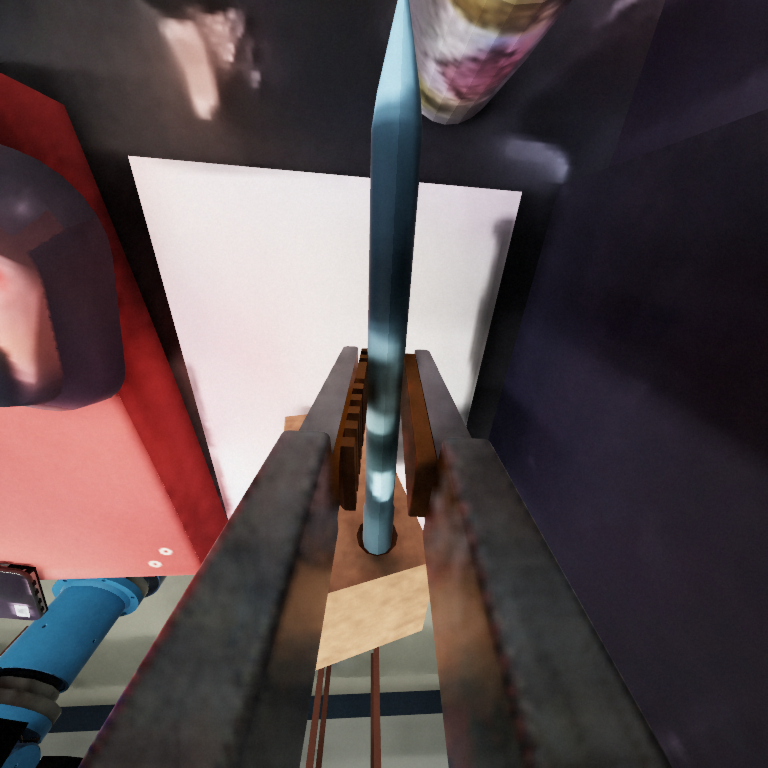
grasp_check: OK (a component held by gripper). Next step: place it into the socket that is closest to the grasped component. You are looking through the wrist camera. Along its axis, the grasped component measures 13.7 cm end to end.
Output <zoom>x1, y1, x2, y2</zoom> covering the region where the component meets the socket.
<zoom>300, 440, 460, 600</zoom>
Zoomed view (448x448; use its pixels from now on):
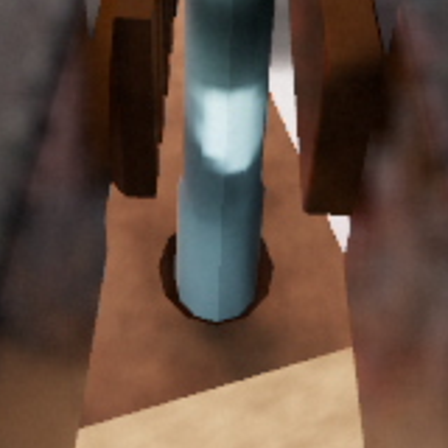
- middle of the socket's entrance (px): (216, 266)
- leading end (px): (216, 286)
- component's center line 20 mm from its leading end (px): (221, 183)
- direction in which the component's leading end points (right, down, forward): [-0.04, 0.91, 0.42]
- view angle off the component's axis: 34°
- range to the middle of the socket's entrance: 12.1 cm
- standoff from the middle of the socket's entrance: 1.9 mm
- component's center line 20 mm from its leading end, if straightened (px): (222, 185)
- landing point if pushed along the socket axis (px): (215, 295)
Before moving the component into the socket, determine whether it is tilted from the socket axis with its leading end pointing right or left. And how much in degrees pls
0°
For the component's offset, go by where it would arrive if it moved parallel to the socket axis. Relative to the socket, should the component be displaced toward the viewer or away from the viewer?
Away from the viewer
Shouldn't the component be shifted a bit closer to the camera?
No
